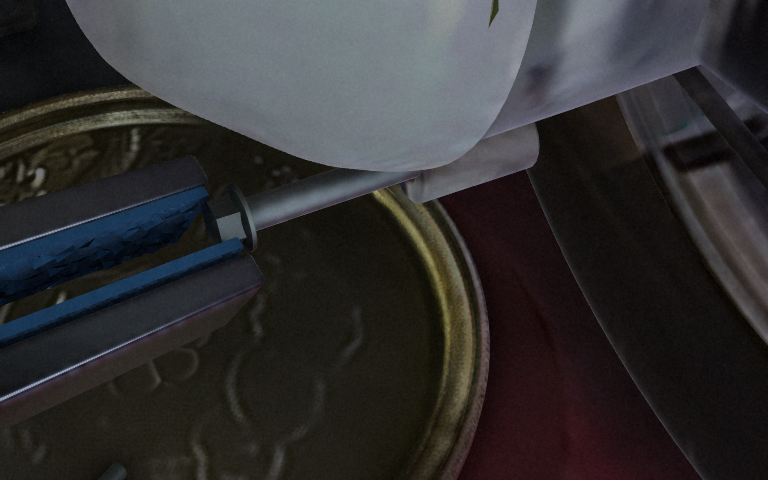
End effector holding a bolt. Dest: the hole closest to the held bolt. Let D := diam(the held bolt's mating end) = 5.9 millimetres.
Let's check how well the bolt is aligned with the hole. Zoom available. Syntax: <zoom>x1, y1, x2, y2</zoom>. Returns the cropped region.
<zoom>240, 20, 500, 280</zoom>
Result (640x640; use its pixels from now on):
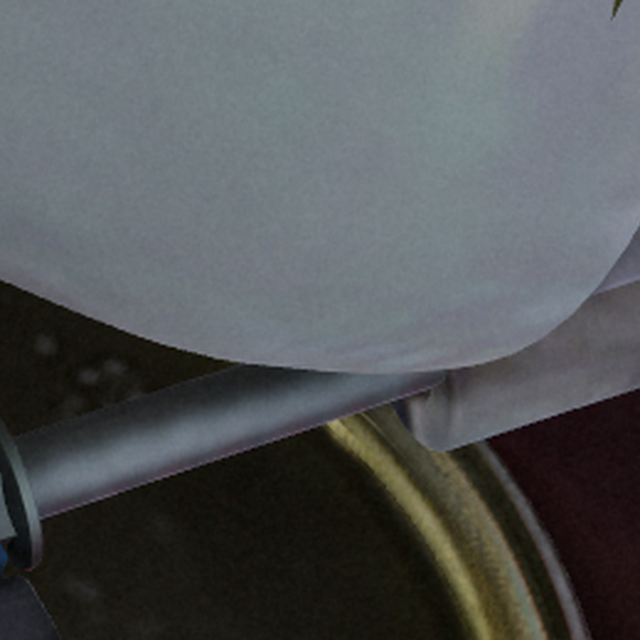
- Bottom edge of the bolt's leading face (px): [445, 383]
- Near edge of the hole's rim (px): [422, 357]
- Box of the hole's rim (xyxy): [388, 323, 427, 401]
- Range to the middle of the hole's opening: 19.6 cm

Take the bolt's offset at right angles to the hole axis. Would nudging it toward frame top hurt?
Yes

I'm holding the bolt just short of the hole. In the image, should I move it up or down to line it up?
down
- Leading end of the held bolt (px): [433, 344]
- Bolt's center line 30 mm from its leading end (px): [61, 466]
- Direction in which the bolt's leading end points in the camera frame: [0.88, -0.31, 0.36]

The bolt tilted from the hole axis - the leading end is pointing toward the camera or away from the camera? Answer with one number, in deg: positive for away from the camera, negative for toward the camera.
+1.8
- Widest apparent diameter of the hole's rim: 82 px
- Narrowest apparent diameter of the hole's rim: 30 px
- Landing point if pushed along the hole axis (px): [455, 337]
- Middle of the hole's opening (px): [407, 362]

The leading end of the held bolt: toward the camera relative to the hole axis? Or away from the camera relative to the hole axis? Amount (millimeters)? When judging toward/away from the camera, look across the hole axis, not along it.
Toward, 10.6 mm
